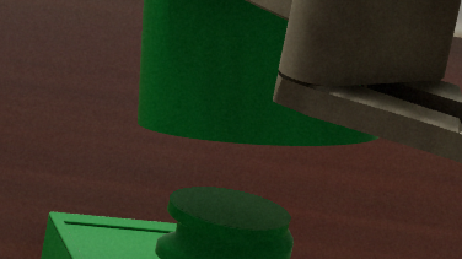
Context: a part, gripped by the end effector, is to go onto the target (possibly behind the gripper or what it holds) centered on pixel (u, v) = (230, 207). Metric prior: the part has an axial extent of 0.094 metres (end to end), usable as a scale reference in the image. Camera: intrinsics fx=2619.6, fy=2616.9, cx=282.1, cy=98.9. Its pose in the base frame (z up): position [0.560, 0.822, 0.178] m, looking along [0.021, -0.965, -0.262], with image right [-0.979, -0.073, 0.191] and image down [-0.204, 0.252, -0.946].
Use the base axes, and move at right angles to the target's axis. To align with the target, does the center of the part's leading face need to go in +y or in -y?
-y

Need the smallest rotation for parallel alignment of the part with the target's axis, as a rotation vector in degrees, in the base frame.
[-8, -8, 0]

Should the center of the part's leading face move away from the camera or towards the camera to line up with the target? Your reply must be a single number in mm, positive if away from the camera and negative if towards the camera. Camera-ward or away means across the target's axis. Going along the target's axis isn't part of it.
+1.3

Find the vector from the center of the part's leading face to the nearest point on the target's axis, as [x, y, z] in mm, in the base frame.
[2.3, -1.2, 0.0]

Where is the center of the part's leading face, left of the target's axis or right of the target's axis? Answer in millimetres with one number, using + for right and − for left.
+2.2

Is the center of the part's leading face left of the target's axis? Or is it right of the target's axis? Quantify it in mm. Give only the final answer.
2.2 mm right

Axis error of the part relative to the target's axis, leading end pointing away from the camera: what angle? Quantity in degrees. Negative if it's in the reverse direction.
-8

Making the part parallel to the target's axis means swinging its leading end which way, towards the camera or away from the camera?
away

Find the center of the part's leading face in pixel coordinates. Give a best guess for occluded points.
(258, 128)

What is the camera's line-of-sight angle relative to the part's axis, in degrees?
82

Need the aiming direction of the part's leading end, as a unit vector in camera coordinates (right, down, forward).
[-0.06, 0.99, 0.12]

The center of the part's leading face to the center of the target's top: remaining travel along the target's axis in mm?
15.5 mm

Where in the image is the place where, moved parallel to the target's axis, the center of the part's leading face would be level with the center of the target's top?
(242, 212)
